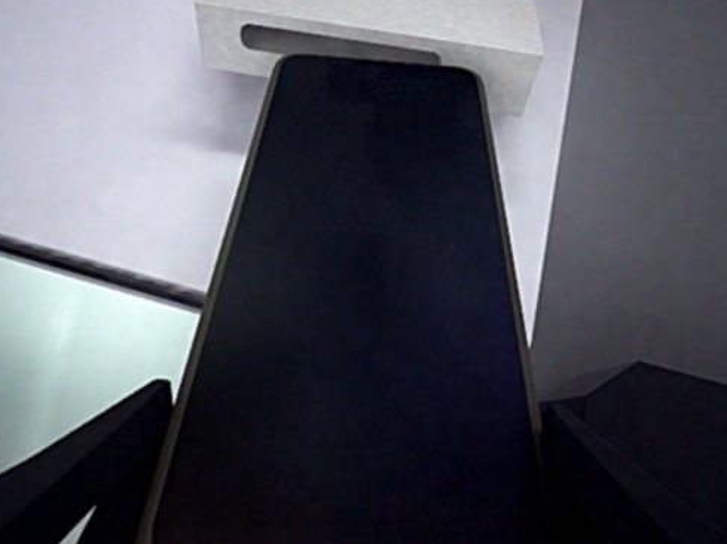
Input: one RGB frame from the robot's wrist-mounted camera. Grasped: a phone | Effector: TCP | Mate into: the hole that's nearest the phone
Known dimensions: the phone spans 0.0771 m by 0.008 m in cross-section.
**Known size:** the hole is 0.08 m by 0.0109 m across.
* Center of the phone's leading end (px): (379,65)
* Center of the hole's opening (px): (339,50)
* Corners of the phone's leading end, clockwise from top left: (289,50), (470,65), (466,80), (290,65)
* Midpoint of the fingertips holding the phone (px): (356,416)
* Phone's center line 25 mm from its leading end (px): (376,106)
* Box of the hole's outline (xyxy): [239, 22, 443, 78]
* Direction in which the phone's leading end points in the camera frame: [0.06, -0.74, 0.67]
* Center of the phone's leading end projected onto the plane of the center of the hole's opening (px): (382,54)
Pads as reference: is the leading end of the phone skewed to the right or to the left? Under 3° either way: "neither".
neither
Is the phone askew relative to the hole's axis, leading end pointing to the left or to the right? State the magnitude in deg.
7° left
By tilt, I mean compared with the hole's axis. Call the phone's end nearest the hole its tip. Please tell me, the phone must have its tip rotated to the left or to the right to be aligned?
To the right.
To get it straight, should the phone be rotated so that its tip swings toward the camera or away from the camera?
Away from the camera
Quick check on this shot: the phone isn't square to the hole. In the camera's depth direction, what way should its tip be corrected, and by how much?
Away from the camera, 2°
